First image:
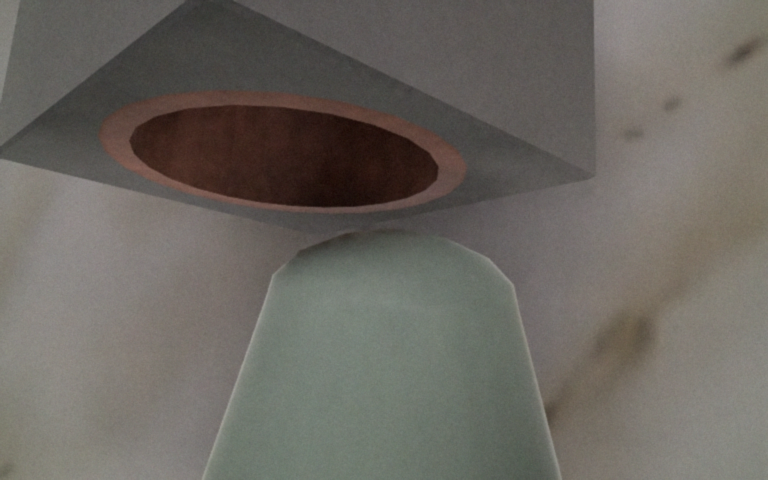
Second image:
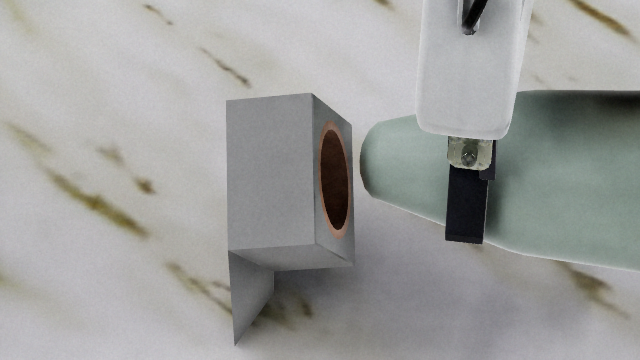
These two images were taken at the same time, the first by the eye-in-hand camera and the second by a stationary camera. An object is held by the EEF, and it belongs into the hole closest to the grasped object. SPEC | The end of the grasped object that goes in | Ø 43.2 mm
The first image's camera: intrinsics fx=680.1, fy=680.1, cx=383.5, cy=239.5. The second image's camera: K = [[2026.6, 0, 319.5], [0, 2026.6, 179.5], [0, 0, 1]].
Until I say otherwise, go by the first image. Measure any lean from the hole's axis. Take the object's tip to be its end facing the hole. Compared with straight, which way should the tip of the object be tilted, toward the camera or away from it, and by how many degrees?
Away from the camera, 10°
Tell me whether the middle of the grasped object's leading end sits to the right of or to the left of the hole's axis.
Right
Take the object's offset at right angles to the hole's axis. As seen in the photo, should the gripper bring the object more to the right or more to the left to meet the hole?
It should bring it more to the left.
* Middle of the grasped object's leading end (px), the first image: (397, 229)
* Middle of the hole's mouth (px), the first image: (288, 167)
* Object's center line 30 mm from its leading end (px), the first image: (385, 439)
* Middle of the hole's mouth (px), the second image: (334, 179)
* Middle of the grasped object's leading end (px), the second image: (360, 158)
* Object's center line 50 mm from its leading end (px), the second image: (472, 167)
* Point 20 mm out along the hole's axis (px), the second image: (379, 176)
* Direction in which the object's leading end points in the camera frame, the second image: [-0.98, -0.08, 0.18]
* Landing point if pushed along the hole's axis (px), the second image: (341, 160)
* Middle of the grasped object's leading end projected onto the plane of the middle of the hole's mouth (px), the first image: (399, 173)
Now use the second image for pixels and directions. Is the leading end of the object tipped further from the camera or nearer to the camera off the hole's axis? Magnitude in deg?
Nearer, 5 deg
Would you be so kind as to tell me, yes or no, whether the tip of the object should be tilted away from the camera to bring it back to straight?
Yes
